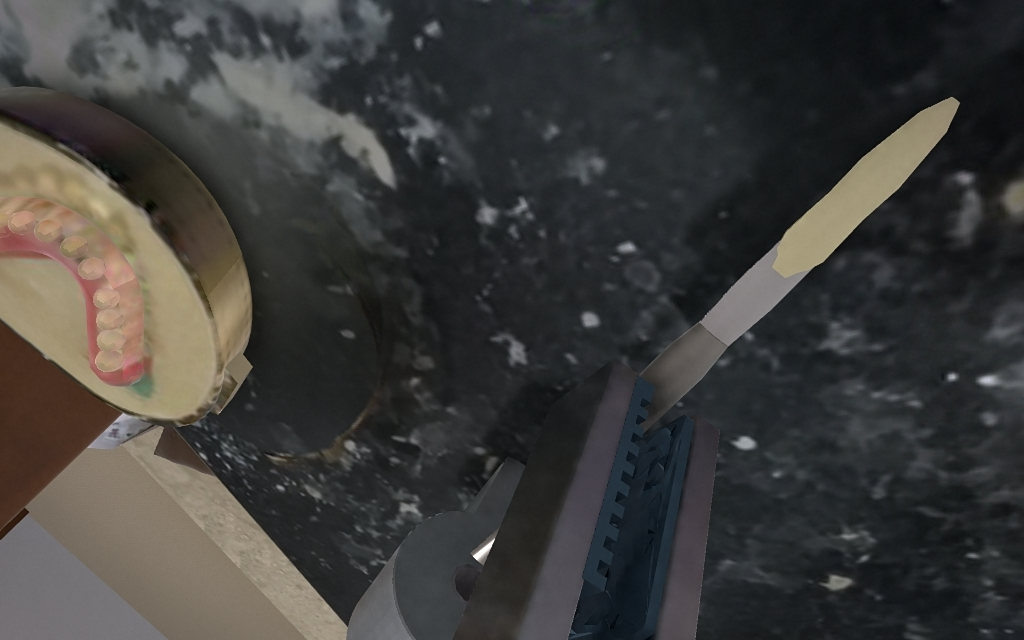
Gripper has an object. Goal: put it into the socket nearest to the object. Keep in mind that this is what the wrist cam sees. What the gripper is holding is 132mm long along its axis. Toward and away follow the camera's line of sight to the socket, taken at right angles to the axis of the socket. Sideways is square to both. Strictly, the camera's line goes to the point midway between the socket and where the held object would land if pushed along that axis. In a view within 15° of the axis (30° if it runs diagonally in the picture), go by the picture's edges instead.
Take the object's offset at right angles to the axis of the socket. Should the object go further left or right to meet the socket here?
right
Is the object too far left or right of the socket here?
left
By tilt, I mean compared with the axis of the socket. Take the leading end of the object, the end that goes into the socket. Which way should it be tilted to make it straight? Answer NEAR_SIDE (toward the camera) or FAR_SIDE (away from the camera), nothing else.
FAR_SIDE
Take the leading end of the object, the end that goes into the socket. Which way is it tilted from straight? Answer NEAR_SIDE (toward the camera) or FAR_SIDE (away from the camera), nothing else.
NEAR_SIDE
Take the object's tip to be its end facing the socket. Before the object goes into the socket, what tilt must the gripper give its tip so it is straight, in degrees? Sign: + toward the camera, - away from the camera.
-12.4°
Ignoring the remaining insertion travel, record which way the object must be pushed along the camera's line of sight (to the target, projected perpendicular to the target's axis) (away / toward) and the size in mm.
Away, 8.5 mm
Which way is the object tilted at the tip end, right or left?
Left
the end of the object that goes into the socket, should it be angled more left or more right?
right
